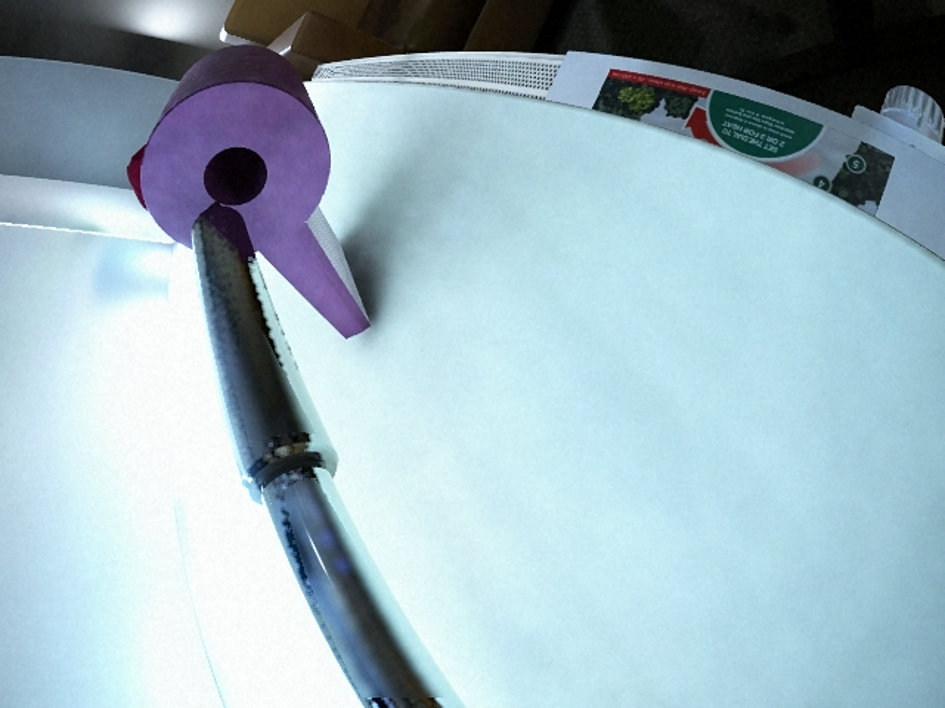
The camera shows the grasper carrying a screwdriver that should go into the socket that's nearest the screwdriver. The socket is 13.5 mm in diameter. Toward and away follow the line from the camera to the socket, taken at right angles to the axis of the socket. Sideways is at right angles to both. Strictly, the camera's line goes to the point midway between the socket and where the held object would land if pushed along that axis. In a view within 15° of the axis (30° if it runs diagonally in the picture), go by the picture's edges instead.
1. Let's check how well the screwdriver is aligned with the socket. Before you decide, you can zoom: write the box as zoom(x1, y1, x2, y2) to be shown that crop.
zoom(110, 100, 320, 310)
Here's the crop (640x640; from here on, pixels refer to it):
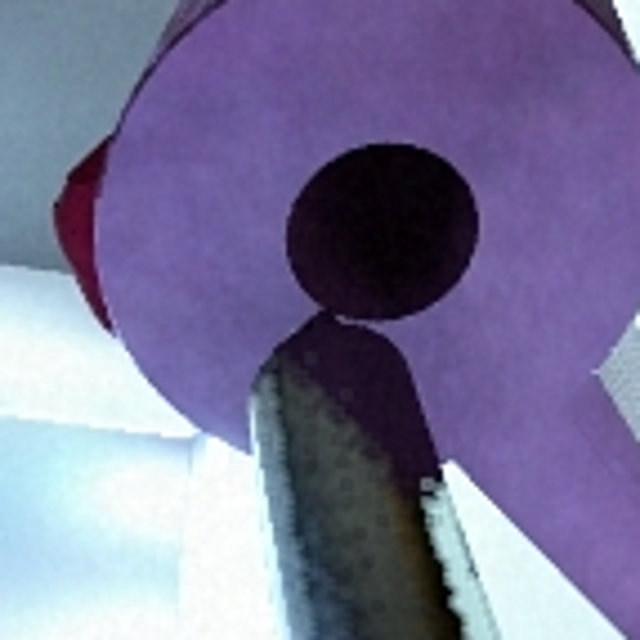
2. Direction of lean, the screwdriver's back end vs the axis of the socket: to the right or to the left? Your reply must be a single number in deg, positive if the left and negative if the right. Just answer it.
-6
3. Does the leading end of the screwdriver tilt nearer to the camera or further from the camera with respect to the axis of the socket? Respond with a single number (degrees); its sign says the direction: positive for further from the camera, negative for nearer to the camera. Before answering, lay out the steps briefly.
If it were straight, the screwdriver would be seen about 29° from end-on
It's seen about 23° from end-on
Its back end leans 29 - 23 = 6° nearer to the camera, so its leading end points further from the camera
Answer: 6
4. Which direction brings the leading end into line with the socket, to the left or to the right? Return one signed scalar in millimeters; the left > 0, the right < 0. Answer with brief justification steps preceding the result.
Leading end at (316, 319), socket at (382, 235)
Gap along the axis ≈ 9.6 mm
Pushed straight in, it lands at (322, 250)
Its miss has a component of 59.5 px to the left
Scale that way ≈ 14.33 px/mm
Offset = 59.5 / 14.33 = 4.2 mm
Answer: -4.2
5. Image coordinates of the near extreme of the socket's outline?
(389, 142)
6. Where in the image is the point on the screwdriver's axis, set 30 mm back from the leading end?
(373, 592)
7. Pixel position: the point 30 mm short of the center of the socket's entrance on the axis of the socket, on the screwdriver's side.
(387, 502)
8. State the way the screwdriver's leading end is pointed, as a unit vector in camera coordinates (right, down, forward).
[-0.54, -0.65, 0.53]
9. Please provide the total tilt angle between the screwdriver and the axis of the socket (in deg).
9°
